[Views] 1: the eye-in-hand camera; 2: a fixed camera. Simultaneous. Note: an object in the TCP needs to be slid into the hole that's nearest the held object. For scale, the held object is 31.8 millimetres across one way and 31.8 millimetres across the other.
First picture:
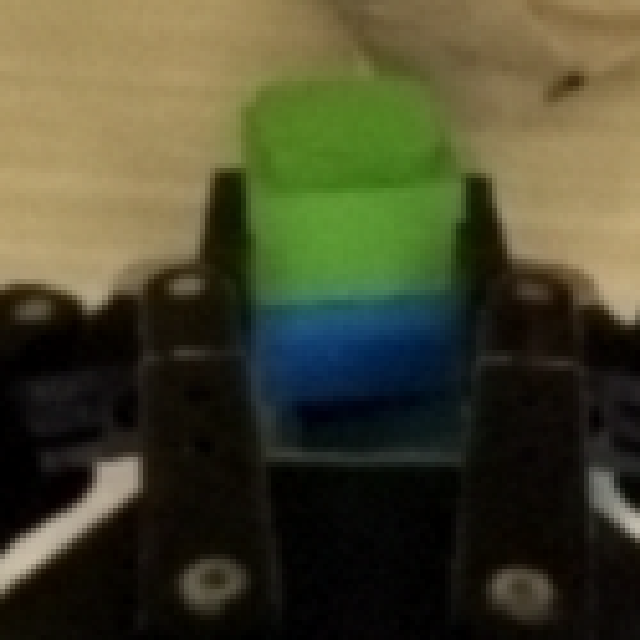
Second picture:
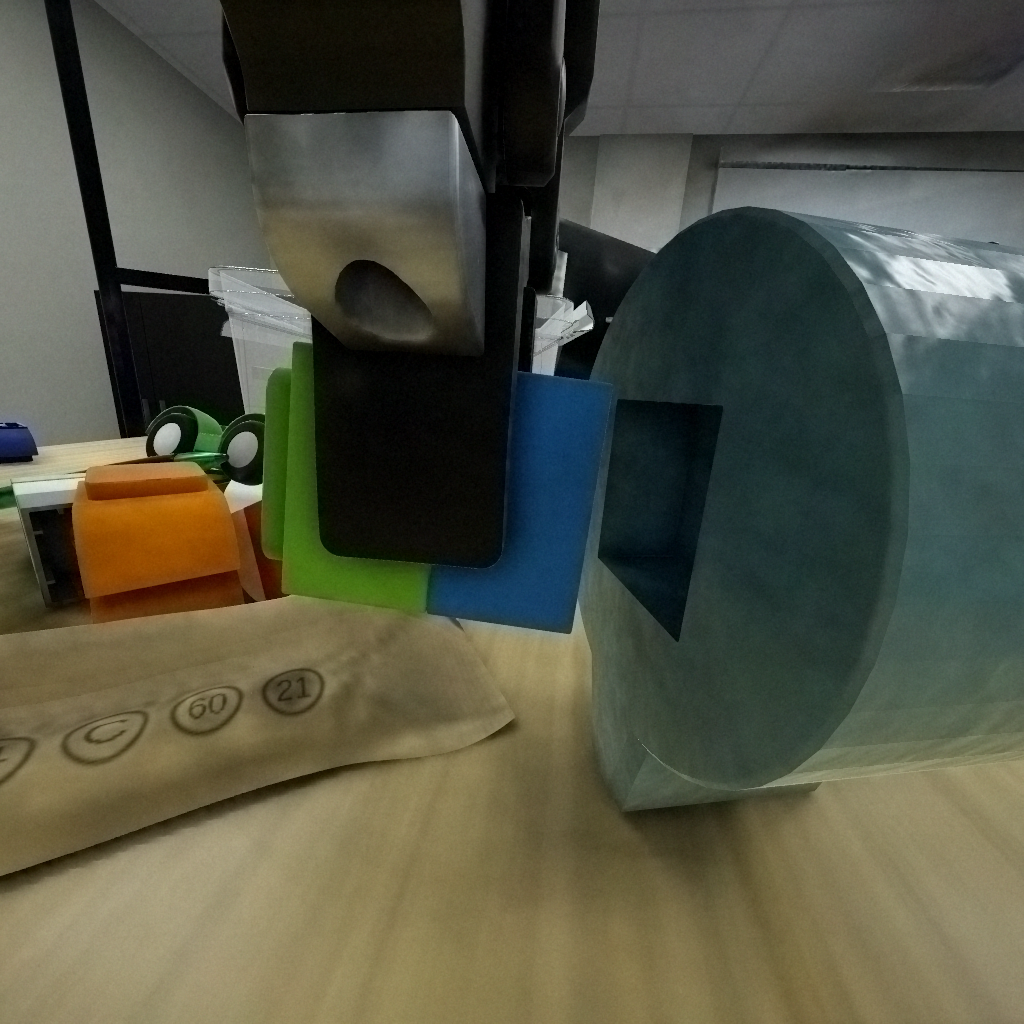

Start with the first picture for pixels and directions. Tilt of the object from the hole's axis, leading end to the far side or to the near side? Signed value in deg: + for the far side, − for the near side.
5

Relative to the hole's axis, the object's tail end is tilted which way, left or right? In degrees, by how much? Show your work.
Leading end at (348, 339)
30 mm back along its center line: (345, 187)
If it were straight, that would be at (306, 186)
The difference has a component of 37.2 px right
At about 6.27 px/mm, that's 37.2 / 6.27 = 5.9 mm
Its tail end leans asin(5.9 / 30) = 11° that way, so its leading end points left
Final answer: 11° right

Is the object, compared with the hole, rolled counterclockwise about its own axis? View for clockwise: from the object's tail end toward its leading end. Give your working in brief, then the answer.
Across its leading end, its midline runs from (255, 346) to (440, 331)
Matched to the hole, that would run from (255, 341) to (441, 336)
So it's rolled about 6° counterclockwise
Final answer: Yes

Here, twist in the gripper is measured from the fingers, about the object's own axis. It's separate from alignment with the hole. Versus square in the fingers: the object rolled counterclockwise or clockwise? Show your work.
Across its leading end, its midline runs from (255, 346) to (440, 331)
Square in the fingers, that would run from (255, 340) to (441, 337)
So it's rolled about 7° counterclockwise
Final answer: Counterclockwise
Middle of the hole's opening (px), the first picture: (365, 390)
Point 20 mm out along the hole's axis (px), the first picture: (340, 296)
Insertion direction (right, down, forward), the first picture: [0.22, 0.88, 0.43]
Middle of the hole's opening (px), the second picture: (643, 502)
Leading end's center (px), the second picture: (577, 498)
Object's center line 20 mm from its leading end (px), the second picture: (453, 481)
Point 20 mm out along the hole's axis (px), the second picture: (524, 499)
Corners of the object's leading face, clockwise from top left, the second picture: (581, 405), (614, 383), (571, 636), (555, 565)
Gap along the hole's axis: 11.6 mm
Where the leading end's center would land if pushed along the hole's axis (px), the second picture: (644, 500)
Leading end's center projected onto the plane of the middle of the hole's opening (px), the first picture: (363, 392)

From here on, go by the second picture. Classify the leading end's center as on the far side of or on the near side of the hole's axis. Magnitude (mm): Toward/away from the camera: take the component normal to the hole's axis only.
0.6 mm to the near side
